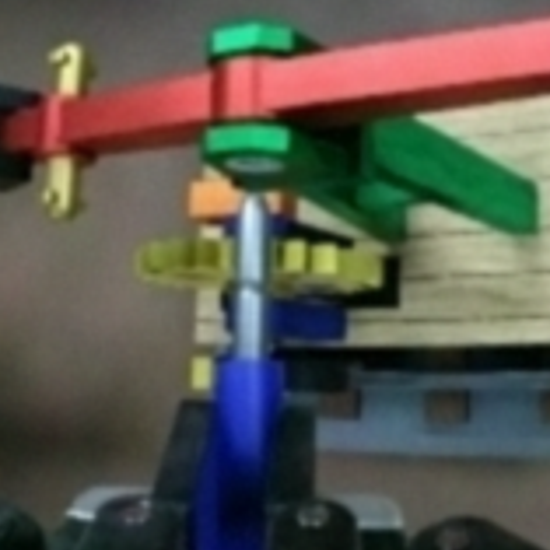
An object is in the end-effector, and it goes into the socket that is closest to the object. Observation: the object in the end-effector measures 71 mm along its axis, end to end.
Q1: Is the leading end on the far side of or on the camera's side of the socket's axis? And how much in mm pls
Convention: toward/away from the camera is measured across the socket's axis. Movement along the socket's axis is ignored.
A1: Unclear from this view: somewhere between 16.0 mm to the camera's side and 3.0 mm to the camera's side. I'd look again from closer, or from another side.

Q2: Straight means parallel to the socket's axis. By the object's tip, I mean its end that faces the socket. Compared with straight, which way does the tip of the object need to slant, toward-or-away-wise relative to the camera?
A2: Toward the camera

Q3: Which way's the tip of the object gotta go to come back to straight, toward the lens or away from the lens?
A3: Toward

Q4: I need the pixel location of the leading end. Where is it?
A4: [254, 197]

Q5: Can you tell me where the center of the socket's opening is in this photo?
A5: [255, 164]

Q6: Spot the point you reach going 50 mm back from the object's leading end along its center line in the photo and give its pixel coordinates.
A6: [247, 464]

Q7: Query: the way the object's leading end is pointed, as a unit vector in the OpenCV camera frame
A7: [0.02, -0.94, 0.35]

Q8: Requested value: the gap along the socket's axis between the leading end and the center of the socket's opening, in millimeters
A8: 8.3 mm

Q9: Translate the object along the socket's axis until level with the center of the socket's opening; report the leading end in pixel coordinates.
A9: [256, 154]

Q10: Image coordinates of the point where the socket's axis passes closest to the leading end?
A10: [253, 205]

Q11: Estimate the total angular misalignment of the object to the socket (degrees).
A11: 5°
